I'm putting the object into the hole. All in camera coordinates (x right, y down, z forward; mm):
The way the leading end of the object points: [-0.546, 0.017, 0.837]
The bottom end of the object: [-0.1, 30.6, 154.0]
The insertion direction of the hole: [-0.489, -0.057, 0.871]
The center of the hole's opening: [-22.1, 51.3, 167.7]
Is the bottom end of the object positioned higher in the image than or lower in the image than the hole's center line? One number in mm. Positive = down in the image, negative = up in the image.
-21.6
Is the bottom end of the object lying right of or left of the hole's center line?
Right
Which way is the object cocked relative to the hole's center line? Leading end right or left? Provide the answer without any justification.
Left
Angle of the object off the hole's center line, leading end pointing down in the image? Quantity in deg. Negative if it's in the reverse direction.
4
